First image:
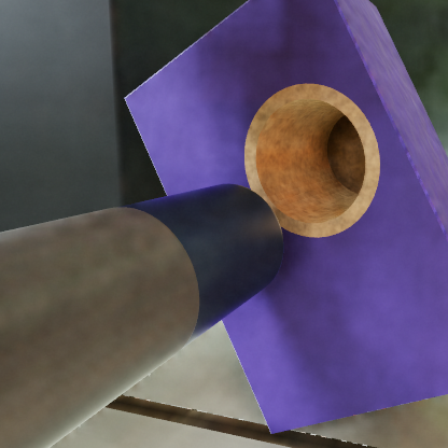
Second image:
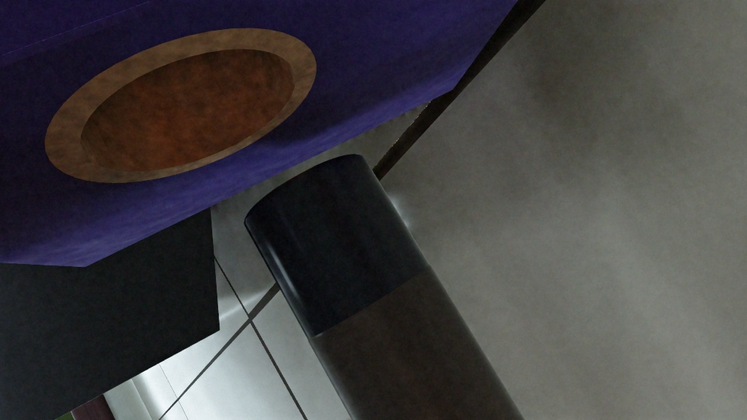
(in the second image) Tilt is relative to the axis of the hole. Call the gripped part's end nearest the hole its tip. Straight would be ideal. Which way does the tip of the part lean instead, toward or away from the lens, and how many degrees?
Away from the lens, 2.8°
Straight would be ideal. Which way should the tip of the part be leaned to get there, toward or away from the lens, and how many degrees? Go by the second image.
Toward the lens, 2.8°
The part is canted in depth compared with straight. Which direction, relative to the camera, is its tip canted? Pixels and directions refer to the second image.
Away from the camera
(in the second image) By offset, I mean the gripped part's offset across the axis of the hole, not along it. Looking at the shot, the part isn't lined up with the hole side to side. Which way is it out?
Right
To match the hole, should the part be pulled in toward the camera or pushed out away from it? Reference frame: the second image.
Pulled in
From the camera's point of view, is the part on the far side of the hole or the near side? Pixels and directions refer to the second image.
The far side
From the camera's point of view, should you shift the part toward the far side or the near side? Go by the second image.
The near side
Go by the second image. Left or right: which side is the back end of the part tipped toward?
Right
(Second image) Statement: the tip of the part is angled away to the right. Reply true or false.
false
